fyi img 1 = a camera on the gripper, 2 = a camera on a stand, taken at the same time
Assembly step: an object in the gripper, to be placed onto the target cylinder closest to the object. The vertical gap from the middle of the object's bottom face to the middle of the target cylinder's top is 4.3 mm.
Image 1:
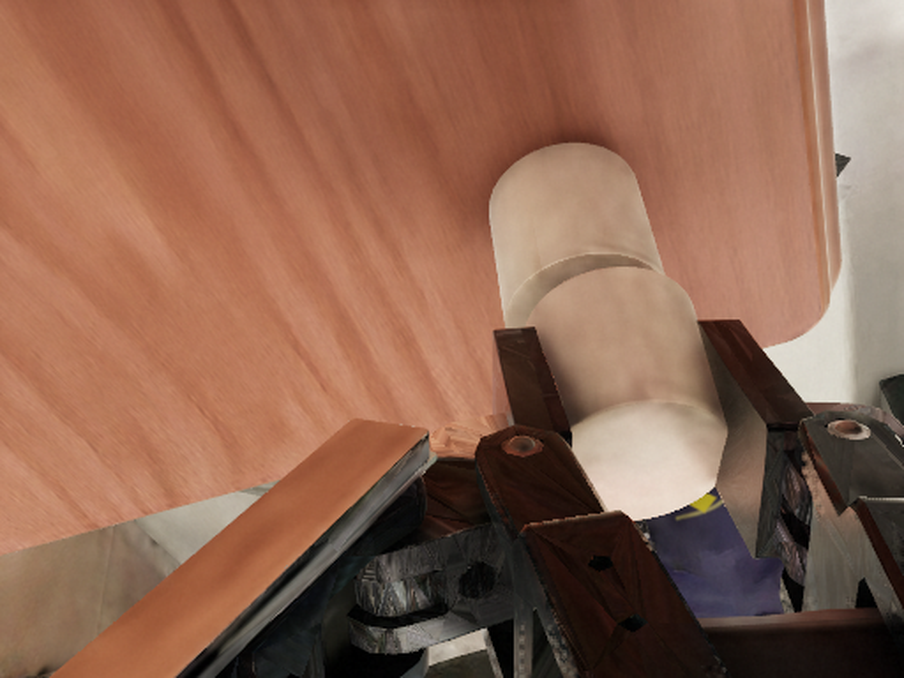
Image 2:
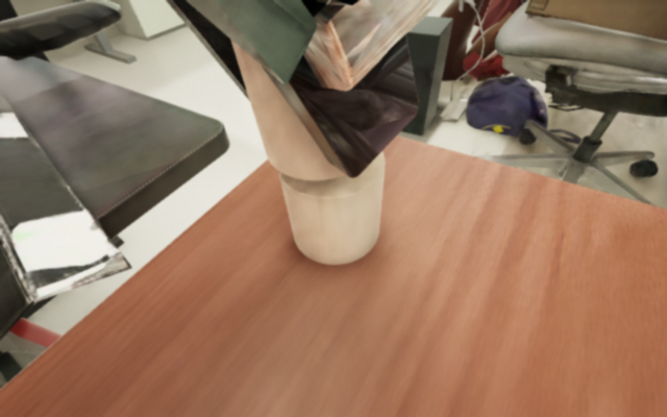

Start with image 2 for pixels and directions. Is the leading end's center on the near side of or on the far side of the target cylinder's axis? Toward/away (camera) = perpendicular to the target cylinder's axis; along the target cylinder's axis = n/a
Far side
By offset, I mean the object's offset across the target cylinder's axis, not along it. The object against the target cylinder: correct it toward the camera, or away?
toward the camera
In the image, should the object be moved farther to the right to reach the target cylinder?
Yes
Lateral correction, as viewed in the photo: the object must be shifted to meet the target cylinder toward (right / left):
Right
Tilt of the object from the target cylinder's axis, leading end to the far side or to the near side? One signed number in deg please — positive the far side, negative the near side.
3
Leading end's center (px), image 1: [608, 329]
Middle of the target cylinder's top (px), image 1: [587, 315]
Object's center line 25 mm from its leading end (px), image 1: [635, 444]
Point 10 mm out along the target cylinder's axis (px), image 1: [598, 358]
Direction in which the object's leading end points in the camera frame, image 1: [-0.06, -0.70, 0.71]
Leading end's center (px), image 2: [321, 142]
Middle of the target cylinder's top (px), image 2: [330, 159]
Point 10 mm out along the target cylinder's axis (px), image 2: [327, 126]
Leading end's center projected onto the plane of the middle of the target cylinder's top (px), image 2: [322, 155]
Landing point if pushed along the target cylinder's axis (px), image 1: [603, 311]
